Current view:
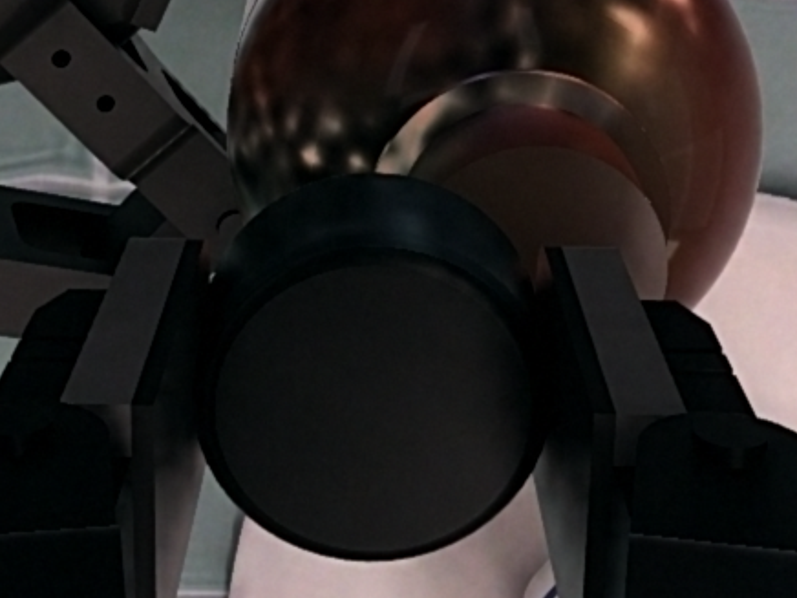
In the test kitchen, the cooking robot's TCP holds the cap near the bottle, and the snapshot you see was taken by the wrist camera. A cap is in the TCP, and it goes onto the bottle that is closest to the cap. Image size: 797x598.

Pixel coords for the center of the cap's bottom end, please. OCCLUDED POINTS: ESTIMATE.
[371, 328]

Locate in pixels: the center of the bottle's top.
[534, 273]

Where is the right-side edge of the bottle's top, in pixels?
[667, 250]

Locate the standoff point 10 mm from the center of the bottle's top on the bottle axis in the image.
[547, 315]

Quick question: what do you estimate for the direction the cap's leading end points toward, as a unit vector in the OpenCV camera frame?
[-0.01, -0.30, 0.96]

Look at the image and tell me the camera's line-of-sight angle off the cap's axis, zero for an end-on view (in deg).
24.5 deg

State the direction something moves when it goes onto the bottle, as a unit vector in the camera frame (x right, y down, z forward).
[-0.03, -0.28, 0.96]

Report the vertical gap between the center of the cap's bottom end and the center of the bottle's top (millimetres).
4.0 mm

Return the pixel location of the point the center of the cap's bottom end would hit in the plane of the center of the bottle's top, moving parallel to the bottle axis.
[370, 311]

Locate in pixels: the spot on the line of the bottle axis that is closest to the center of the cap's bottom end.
[539, 289]

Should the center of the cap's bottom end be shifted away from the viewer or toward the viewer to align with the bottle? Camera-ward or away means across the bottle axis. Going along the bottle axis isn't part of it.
toward

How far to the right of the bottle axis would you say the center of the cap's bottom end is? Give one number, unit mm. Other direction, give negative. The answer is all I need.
-15.8

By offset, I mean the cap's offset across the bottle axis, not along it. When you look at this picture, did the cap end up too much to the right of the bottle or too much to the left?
left

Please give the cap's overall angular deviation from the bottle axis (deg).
1.3 deg
